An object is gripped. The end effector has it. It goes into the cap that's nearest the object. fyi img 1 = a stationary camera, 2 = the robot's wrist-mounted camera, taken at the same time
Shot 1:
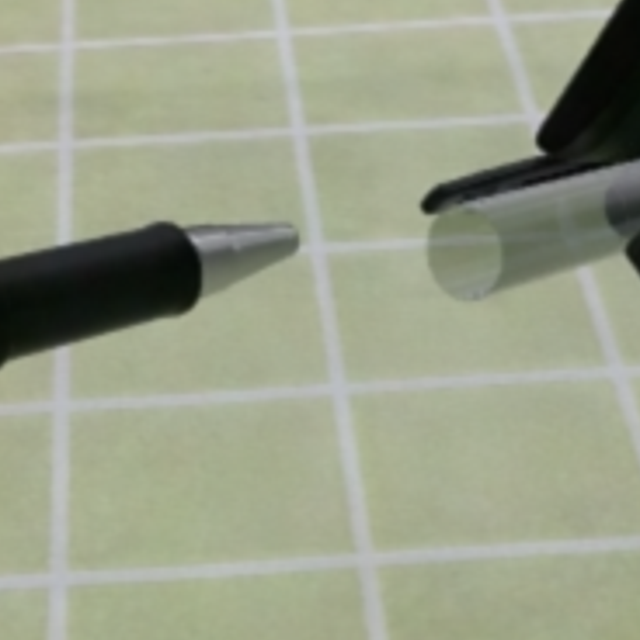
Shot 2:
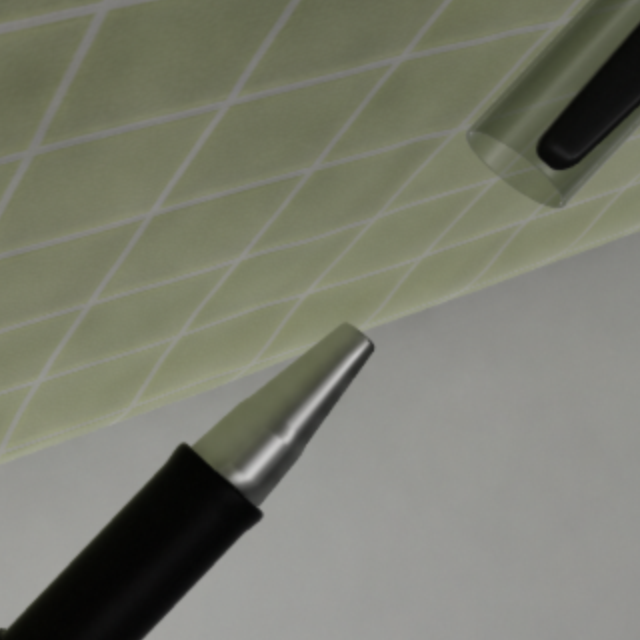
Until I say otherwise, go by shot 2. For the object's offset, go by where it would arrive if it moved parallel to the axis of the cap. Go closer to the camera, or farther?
Farther.
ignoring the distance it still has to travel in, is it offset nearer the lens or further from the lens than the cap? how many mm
nearer the lens, 7.5 mm
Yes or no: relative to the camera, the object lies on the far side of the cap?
No
